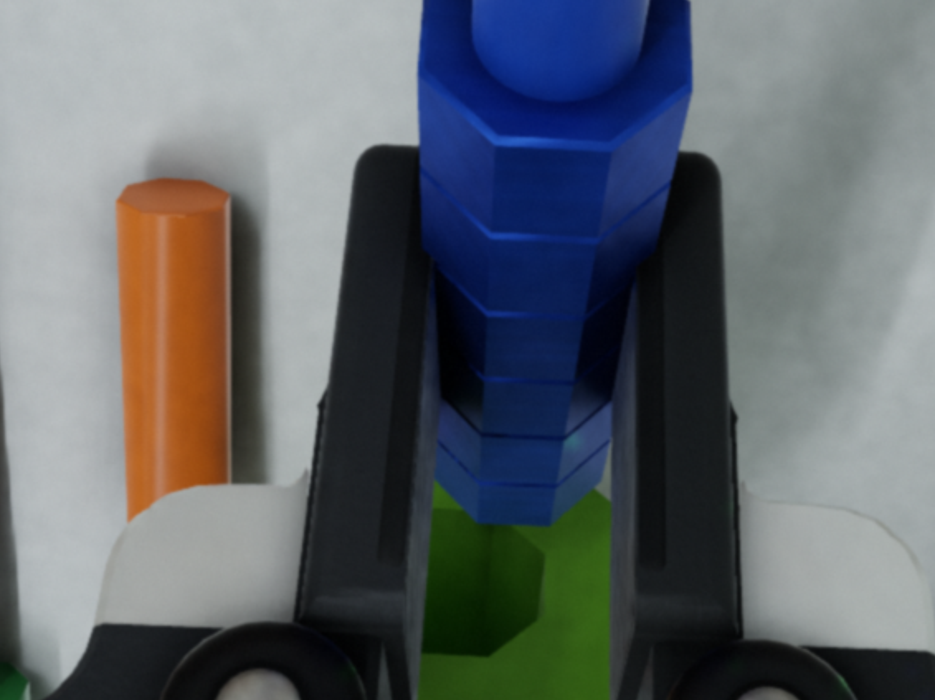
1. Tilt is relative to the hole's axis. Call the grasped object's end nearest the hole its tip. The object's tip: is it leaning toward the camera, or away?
away

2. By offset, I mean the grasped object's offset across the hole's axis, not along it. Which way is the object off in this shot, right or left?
It's off to the right.

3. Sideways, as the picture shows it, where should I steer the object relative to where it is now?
Further left

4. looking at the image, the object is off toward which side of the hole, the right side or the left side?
the right side
